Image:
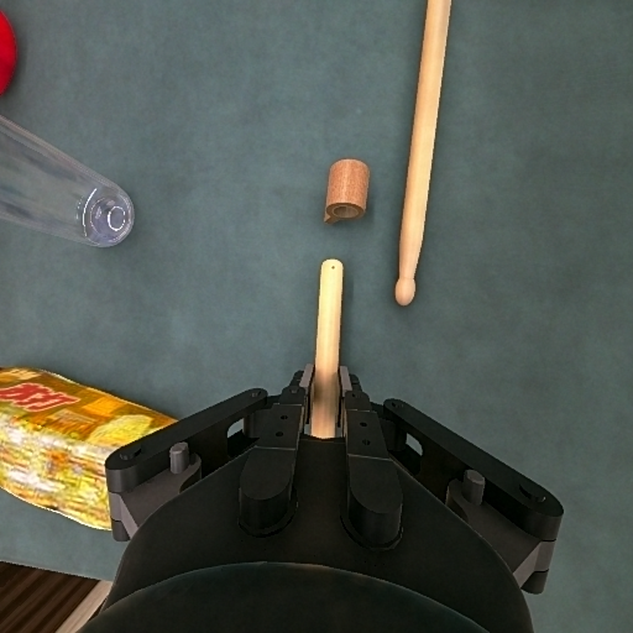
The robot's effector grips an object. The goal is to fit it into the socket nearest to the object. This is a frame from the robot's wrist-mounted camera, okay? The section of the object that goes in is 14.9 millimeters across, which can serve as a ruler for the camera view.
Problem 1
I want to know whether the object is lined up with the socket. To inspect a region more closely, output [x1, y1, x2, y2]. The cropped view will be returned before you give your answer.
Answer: [270, 180, 440, 350]
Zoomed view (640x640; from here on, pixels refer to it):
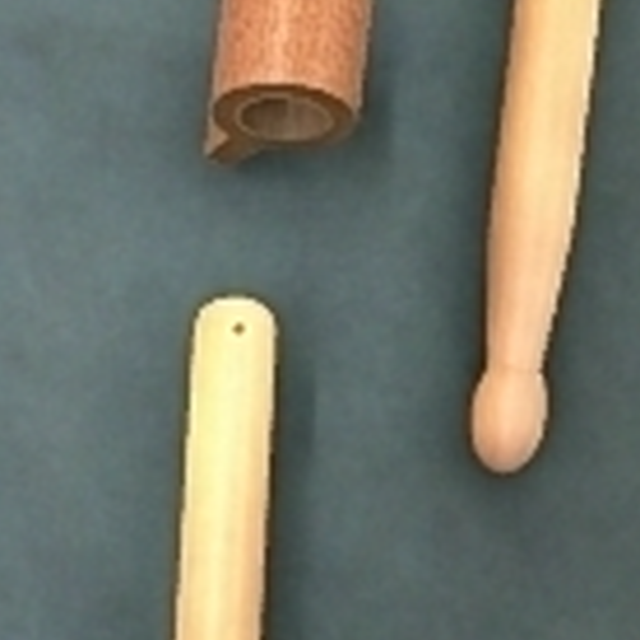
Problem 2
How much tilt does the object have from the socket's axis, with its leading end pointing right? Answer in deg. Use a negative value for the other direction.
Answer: -3
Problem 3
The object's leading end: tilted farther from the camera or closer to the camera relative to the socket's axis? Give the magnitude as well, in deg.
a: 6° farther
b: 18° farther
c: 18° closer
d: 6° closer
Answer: a
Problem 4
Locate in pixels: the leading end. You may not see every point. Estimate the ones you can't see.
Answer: (236, 301)
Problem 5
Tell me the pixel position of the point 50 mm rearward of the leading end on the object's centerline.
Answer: (221, 573)
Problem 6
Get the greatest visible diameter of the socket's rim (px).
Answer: 88 px
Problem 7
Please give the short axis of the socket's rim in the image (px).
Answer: 41 px
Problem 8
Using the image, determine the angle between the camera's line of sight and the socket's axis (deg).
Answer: 66°
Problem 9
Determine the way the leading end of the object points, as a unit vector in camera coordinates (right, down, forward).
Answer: [0.06, -0.99, 0.08]
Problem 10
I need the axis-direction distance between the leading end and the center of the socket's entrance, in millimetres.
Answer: 33 mm
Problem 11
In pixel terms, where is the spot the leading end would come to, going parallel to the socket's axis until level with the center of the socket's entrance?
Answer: (257, 121)
